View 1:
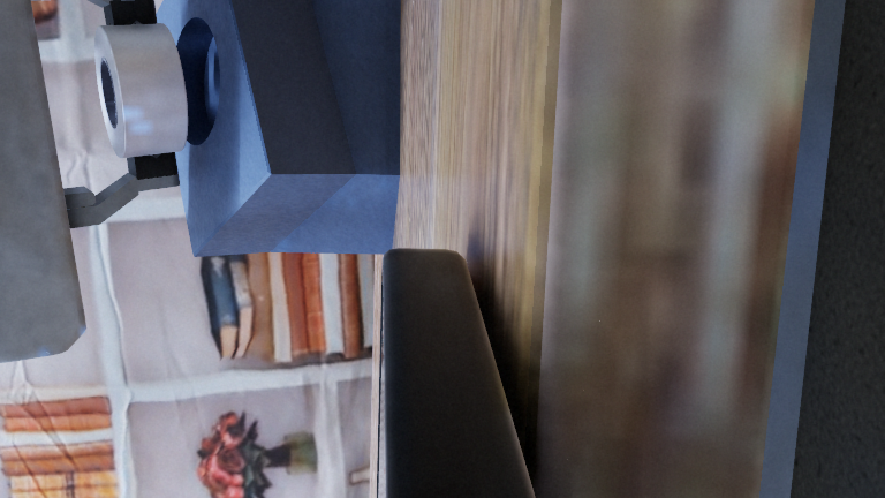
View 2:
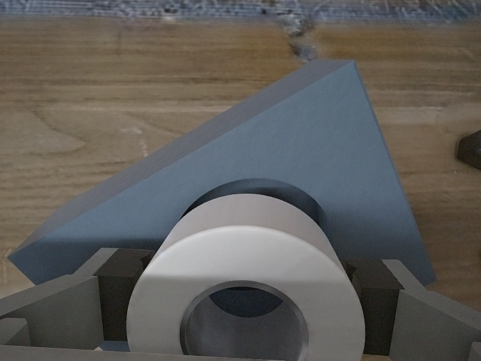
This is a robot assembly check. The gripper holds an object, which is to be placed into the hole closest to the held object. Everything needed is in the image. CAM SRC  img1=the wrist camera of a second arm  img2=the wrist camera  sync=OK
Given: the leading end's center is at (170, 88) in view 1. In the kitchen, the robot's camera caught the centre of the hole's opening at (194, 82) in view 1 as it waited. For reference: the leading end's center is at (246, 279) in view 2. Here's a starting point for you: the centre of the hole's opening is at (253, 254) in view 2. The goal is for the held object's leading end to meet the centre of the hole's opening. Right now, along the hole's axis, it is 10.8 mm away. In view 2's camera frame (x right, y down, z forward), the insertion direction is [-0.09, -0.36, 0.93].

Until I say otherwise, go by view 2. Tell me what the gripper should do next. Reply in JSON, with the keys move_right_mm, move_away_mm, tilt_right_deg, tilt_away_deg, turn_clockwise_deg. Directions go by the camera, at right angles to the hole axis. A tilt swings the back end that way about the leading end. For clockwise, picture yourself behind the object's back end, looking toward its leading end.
{"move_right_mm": 3.4, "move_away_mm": -0.4, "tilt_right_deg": 6, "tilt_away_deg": 9, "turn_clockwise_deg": 0}

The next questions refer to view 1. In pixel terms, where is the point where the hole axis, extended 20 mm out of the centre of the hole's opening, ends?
(147, 79)

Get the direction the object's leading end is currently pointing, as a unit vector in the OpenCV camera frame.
[0.86, -0.17, 0.48]

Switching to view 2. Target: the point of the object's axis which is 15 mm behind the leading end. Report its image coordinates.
(245, 310)

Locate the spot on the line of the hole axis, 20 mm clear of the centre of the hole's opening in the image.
(262, 297)

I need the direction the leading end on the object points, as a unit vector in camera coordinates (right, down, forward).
[0.05, -0.23, 0.97]

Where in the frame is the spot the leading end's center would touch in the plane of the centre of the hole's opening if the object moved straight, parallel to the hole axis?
(243, 257)

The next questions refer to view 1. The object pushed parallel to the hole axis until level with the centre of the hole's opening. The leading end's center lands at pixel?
(195, 89)

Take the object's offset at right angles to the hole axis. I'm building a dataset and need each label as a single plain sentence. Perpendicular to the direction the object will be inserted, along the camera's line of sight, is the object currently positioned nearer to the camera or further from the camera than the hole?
It is positioned nearer to the camera.

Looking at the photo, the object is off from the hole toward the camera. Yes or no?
Yes
